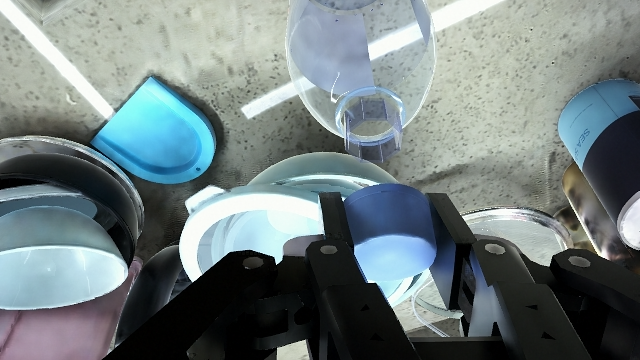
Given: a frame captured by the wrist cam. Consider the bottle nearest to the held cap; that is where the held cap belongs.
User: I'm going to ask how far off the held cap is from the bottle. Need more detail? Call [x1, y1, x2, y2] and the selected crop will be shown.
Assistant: [250, 30, 490, 270]
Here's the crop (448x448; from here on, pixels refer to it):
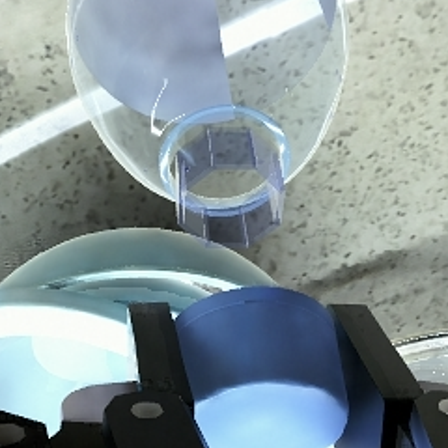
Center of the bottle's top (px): (231, 207)
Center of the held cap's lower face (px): (249, 338)
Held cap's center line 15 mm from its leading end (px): (258, 411)
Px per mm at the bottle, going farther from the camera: 3.6
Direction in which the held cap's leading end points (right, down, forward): [-0.02, -0.77, 0.63]
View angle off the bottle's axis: 37 degrees
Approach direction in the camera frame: [-0.01, -0.66, 0.76]
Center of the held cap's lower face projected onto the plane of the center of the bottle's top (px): (226, 183)
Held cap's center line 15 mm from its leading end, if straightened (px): (258, 402)
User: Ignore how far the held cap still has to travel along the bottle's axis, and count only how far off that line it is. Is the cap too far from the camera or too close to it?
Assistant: Too close to the camera, by 6.7 mm.
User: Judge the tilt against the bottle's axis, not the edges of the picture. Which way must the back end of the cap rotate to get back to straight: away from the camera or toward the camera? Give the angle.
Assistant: Toward the camera, 10°
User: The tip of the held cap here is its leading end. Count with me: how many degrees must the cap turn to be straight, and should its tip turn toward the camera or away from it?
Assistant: 10 degrees, away from the camera.
